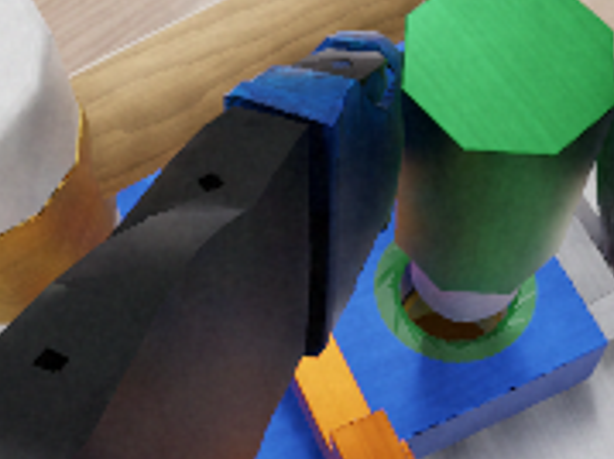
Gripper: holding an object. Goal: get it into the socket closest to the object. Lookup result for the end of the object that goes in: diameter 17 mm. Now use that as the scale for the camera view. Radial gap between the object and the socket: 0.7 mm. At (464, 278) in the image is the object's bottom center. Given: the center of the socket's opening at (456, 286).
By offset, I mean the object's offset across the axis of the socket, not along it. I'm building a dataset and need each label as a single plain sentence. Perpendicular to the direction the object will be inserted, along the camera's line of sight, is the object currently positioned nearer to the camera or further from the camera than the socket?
It is positioned nearer to the camera.

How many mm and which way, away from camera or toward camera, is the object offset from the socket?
3.1 mm toward the camera.

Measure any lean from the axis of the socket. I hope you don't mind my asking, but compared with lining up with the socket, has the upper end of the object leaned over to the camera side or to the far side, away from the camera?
Camera side

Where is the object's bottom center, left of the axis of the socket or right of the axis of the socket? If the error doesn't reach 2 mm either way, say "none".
none

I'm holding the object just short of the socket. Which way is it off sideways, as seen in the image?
Right.
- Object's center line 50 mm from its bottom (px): (497, 121)
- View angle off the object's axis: 21.1 deg
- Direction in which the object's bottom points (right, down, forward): [0.01, 0.43, 0.90]
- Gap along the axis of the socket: 9.8 mm
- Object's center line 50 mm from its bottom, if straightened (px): (498, 85)
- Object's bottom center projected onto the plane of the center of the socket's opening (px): (459, 304)
